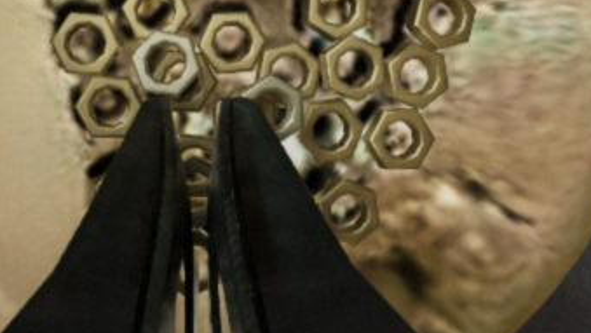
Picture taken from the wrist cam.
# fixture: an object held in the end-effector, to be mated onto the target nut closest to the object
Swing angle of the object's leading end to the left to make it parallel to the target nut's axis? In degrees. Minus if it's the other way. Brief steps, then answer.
Leading end at (194, 189)
10 mm back along its center line: (194, 200)
If it were straight, that would be at (199, 200)
The difference has a component of 4.6 px to the left
At about 8.72 px/mm, that's 4.6 / 8.72 = 0.5 mm
Its rear end leans asin(0.5 / 10) = 3° that way, so its leading end points to the right
Final answer: +3

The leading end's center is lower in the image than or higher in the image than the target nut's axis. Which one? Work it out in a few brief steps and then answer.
Leading end at (194, 189), target nut at (195, 167)
Gap along the axis ≈ 1.8 mm
Pushed straight on, it lands at (194, 187)
Its miss has a component of 19.9 px toward the bottom of the picture
Scale that way ≈ 7.76 px/mm
Offset = 19.9 / 7.76 = 2.6 mm
Final answer: Lower

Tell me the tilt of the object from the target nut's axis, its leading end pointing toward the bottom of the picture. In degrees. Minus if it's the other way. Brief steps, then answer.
Leading end at (194, 189)
10 mm back along its center line: (194, 200)
If it were straight, that would be at (199, 200)
The difference has a component of 0.2 px toward the top of the picture
At about 8.76 px/mm, that's 0.2 / 8.76 = 0.0 mm
Its rear end leans asin(0.0 / 10) = 0° that way
Final answer: 0

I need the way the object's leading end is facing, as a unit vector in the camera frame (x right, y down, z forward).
[-0.03, 0.03, 1.00]
